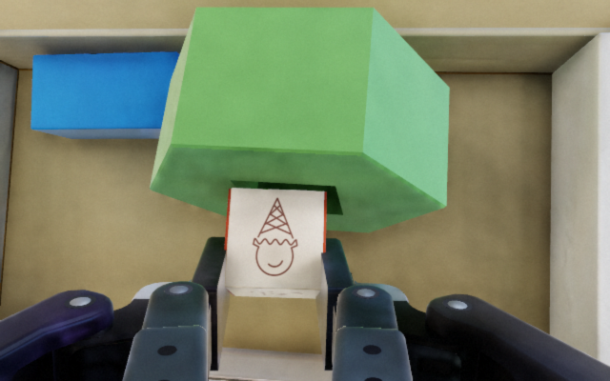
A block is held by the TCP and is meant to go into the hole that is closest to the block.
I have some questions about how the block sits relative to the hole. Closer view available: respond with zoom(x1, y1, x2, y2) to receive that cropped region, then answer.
zoom(200, 150, 420, 370)
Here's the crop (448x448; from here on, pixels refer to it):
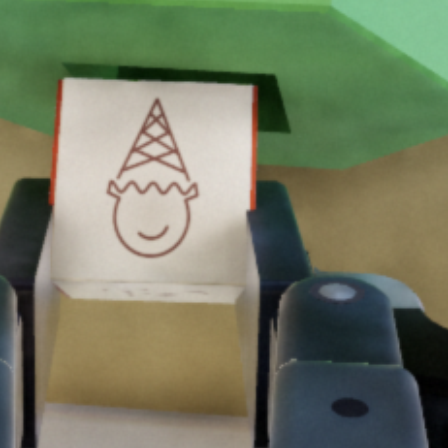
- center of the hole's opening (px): (184, 100)
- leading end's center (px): (161, 106)
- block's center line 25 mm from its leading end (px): (153, 274)
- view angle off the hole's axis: 74°
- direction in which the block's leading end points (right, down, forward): [0.03, -0.96, 0.28]
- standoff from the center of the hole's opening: 1.4 mm
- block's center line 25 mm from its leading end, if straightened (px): (141, 273)
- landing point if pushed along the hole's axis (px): (162, 98)

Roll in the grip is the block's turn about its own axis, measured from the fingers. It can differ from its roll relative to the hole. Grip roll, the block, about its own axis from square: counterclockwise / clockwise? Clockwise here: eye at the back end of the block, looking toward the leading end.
counterclockwise

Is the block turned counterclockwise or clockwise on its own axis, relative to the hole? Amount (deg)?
clockwise, 9°

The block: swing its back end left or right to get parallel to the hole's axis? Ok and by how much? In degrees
left, 4°

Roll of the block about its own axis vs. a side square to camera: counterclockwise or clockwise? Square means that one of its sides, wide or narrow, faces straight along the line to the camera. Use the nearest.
counterclockwise

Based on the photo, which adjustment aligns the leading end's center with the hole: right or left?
right

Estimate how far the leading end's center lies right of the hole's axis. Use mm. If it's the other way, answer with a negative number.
-3.4
